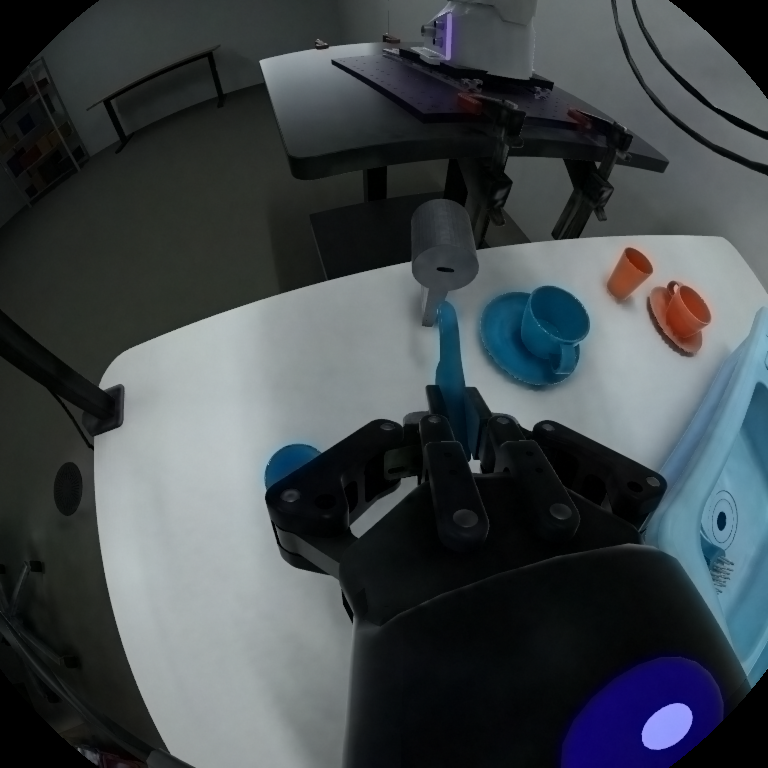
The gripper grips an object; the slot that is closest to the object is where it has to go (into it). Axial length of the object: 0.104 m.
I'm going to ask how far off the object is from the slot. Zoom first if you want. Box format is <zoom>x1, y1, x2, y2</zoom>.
<zoom>390, 190, 550, 350</zoom>
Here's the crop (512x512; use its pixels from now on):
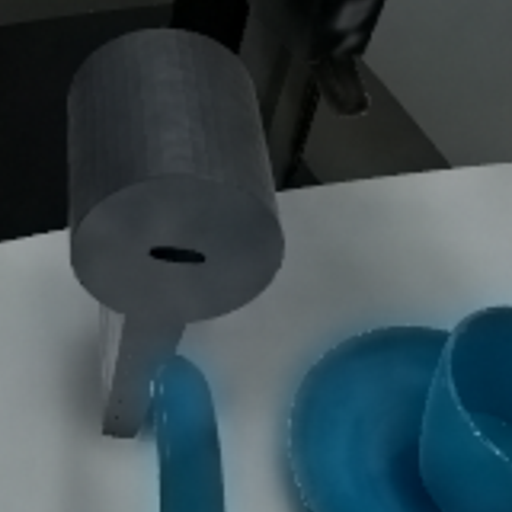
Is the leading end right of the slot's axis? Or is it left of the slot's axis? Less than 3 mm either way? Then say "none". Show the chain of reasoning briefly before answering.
Leading end at [177, 358], slot at [177, 255]
Gap along the axis ≈ 33.7 mm
Pushed straight in, it lands at [168, 240]
Its miss has a component of 7.6 px left
Scale that way ≈ 4.54 px/mm
Offset = 7.6 / 4.54 = 1.7 mm
Answer: none
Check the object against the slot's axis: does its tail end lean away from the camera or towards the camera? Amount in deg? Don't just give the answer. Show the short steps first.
If it were straight, the object would be seen about 51° from end-on
It's seen about 44° from end-on
Its tail end leans 51 - 44 = 7° towards the camera, so its leading end points away from the camera
Answer: Towards, 7 degrees
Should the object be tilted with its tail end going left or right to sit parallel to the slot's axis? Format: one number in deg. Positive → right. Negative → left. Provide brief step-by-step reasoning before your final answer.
Leading end at [177, 358]
30 mm back along its center line: [189, 474]
If it were straight, that would be at [185, 485]
The difference has a component of 4.1 px right
At about 5.46 px/mm, that's 4.1 / 5.46 = 0.8 mm
Its tail end leans asin(0.8 / 30) = 2° that way, so its leading end points left
Answer: -2
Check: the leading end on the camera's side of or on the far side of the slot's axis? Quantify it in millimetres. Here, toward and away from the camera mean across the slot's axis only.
Camera's side, 5.1 mm
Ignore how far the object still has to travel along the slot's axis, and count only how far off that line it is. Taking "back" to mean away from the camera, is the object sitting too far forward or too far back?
too far forward
